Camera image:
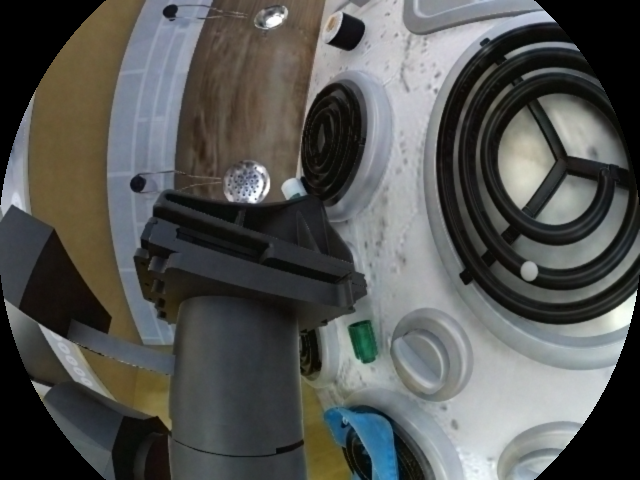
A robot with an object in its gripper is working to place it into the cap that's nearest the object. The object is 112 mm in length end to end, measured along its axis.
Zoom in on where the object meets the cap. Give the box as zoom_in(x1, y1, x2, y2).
zoom_in(310, 270, 410, 370)
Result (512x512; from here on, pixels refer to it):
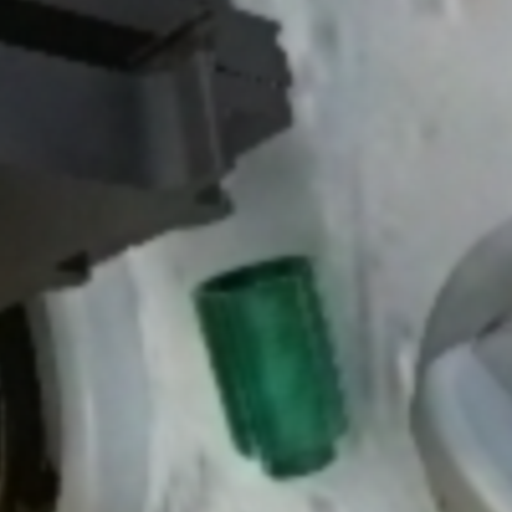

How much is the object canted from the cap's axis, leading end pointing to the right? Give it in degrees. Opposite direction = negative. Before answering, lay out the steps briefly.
Leading end at (224, 218)
10 mm back along its center line: (190, 150)
If it were straight, that would be at (205, 145)
The difference has a component of 15.7 px to the left
At about 7.69 px/mm, that's 15.7 / 7.69 = 2.0 mm
Its rear end leans asin(2.0 / 10) = 12° that way, so its leading end points to the right
=> 12

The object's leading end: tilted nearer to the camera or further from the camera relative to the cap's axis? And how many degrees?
Nearer, 8 degrees
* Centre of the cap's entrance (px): (253, 274)
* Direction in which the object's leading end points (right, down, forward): [0.41, 0.84, -0.36]
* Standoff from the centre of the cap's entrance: 7.8 mm
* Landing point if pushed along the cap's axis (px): (238, 274)
